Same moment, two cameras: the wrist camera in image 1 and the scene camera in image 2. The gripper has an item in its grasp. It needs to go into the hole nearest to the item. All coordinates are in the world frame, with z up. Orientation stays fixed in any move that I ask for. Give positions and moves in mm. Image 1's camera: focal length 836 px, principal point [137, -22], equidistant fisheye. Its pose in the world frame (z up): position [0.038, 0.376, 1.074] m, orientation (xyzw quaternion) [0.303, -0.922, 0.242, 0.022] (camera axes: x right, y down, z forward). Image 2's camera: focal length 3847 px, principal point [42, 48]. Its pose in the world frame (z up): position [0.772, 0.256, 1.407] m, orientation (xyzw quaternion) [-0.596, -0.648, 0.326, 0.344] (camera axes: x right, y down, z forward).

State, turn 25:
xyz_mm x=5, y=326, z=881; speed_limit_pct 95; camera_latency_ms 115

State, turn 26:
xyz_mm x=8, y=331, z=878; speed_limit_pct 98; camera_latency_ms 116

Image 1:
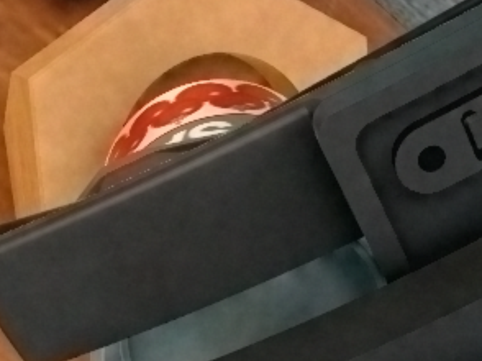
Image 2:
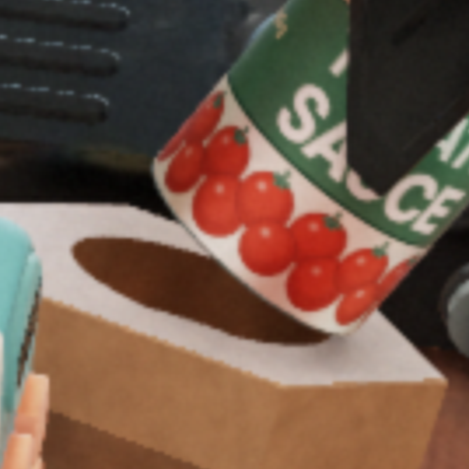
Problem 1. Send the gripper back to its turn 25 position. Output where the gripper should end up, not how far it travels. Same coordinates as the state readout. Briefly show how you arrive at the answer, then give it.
Now at x=8, y=331, z=878
Move by x=-3, y=-5, z=3
x: 8 - 3 = 5
y: 331 - 5 = 326
z: 878 + 3 = 881
Answer: x=5, y=326, z=881
